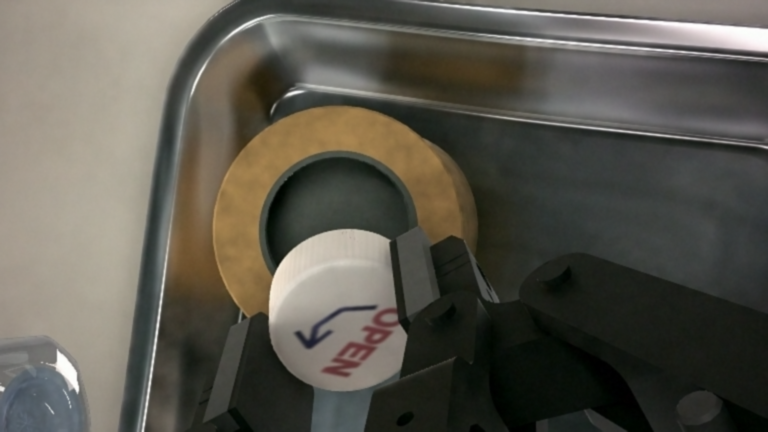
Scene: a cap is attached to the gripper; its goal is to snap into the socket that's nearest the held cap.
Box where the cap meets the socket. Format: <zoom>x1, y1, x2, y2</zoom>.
<zoom>130, 32, 530, 432</zoom>
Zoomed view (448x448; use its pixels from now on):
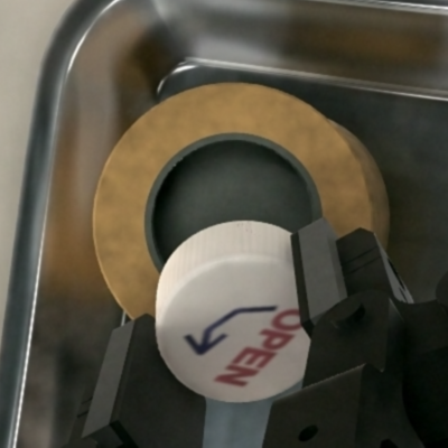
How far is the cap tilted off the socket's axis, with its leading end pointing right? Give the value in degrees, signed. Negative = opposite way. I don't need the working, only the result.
-2
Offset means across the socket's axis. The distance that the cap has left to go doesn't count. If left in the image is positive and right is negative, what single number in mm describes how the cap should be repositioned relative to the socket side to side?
+1 mm
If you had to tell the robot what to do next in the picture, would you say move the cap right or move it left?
I'd say move it left.
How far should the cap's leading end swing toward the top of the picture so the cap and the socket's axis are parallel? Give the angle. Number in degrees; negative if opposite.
-24
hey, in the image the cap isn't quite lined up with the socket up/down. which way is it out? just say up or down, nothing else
down
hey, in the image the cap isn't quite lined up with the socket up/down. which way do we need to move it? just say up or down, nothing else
up
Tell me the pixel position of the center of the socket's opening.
(234, 223)
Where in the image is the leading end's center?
(241, 296)
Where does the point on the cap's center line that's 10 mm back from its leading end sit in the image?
(244, 325)
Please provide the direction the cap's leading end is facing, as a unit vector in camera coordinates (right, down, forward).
[-0.09, -0.45, 0.89]
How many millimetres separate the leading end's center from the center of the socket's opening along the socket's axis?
Can't tell exactly when looking along the axis: roughly 0 to 21 mm. A look from the side would settle it.
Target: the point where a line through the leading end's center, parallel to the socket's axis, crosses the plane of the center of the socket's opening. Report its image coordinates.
(239, 285)
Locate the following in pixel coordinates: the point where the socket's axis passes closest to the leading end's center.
(236, 228)
